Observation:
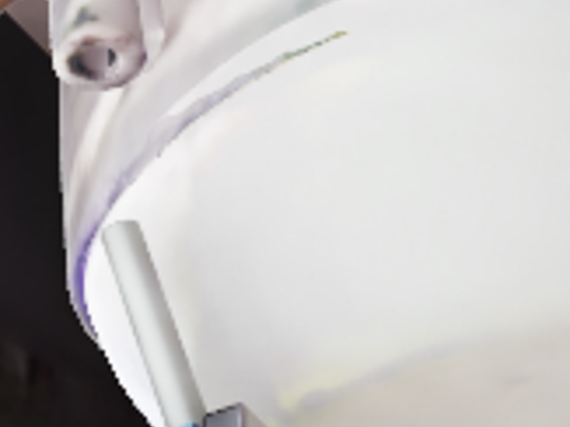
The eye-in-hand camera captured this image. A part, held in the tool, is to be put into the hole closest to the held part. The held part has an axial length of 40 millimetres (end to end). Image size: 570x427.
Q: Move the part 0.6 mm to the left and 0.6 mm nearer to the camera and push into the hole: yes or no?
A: No. Swing the part's rear end 14.0 degrees to the left and 16.6 degrees nearer to the camera, pivoting on its leading end. Then make that move, and guide it straight in.
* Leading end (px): [117, 225]
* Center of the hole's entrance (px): [100, 63]
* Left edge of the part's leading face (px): [97, 231]
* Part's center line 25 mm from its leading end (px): [177, 395]
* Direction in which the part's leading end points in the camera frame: [-0.33, -0.89, 0.33]
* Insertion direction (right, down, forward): [-0.09, -0.79, 0.60]
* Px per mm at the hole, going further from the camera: 4.2
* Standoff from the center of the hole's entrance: 30.1 mm
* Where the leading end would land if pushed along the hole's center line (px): [104, 65]
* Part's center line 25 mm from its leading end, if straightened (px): [132, 390]
